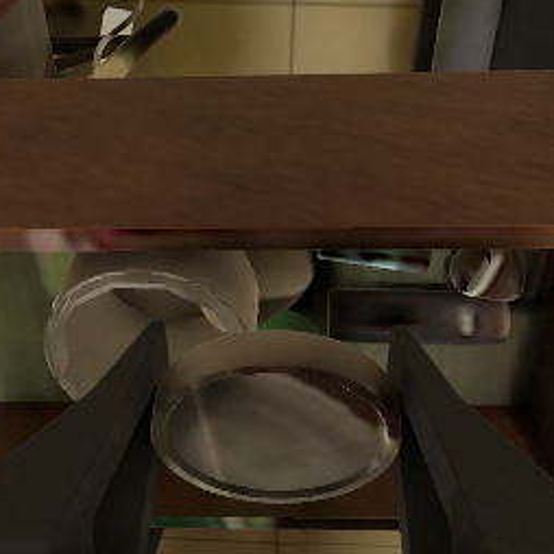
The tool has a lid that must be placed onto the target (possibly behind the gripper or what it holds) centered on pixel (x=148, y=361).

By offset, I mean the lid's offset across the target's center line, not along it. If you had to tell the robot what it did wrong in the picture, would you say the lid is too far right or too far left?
I'd say it's too far right.
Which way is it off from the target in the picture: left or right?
Right
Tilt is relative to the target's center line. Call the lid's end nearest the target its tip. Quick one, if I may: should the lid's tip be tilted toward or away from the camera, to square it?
Away
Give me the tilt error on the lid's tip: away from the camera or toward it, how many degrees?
Toward the camera, 10°
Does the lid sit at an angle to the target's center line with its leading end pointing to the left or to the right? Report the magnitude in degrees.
1° left
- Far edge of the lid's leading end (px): [260, 469]
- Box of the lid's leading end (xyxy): [155, 329, 397, 469]
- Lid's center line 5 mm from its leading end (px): [275, 427]
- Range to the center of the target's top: 17.6 cm
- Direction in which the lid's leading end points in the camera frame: [0.04, -0.73, 0.68]
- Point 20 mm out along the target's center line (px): [133, 423]
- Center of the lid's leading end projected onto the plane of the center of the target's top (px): [276, 366]
